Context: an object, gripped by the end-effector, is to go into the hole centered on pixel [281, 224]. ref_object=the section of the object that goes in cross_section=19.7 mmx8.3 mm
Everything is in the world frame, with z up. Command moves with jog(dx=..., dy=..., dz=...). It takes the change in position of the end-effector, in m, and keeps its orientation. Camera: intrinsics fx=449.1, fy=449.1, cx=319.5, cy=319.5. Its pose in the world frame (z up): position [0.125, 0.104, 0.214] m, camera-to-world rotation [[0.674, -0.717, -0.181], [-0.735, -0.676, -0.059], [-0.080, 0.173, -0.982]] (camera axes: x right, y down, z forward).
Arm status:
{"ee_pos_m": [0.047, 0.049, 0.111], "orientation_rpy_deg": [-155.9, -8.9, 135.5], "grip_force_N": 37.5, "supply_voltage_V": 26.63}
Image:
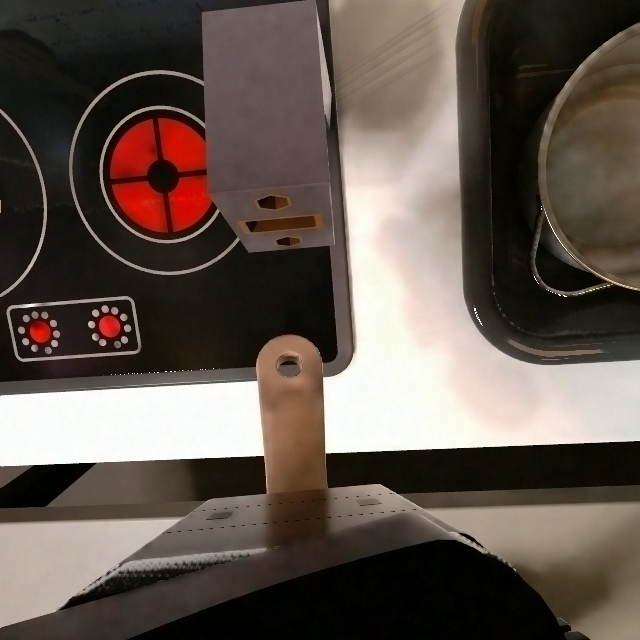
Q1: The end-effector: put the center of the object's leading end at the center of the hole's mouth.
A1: jog(dx=0.025, dy=0.025, dz=0.000)
